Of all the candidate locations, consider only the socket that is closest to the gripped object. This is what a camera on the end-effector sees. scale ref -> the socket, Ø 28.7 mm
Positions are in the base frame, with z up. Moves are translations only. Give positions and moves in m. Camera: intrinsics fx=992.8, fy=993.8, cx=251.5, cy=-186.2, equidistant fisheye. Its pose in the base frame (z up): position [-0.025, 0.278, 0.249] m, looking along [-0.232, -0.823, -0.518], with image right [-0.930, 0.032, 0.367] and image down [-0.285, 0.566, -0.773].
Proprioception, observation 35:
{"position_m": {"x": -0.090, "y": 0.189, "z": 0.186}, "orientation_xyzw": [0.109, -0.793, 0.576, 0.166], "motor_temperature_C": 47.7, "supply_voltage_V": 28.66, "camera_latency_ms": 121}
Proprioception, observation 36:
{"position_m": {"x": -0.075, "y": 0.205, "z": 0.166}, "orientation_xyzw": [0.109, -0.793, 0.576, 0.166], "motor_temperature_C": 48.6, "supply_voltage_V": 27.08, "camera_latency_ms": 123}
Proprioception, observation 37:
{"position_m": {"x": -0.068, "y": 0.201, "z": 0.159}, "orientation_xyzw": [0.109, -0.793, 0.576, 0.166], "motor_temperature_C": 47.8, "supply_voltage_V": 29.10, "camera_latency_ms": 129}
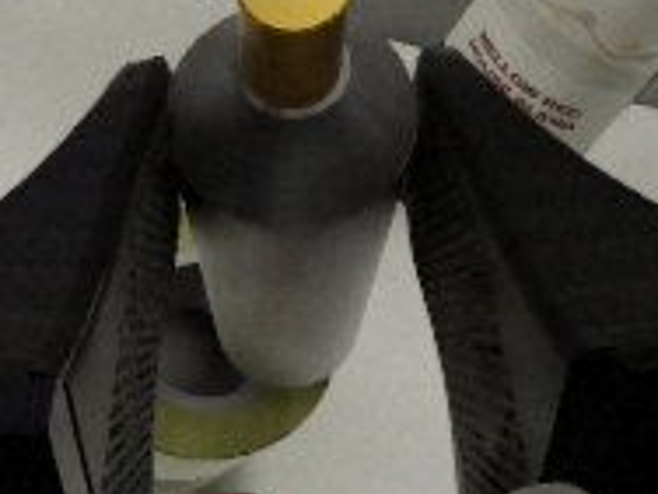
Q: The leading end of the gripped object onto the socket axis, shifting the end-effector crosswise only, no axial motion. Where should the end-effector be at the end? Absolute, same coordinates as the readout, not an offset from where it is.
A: {"x": -0.053, "y": 0.202, "z": 0.156}
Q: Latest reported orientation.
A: [0.109, -0.793, 0.576, 0.166]
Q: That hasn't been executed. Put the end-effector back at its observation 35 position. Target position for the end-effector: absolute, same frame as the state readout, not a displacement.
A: {"x": -0.090, "y": 0.189, "z": 0.186}
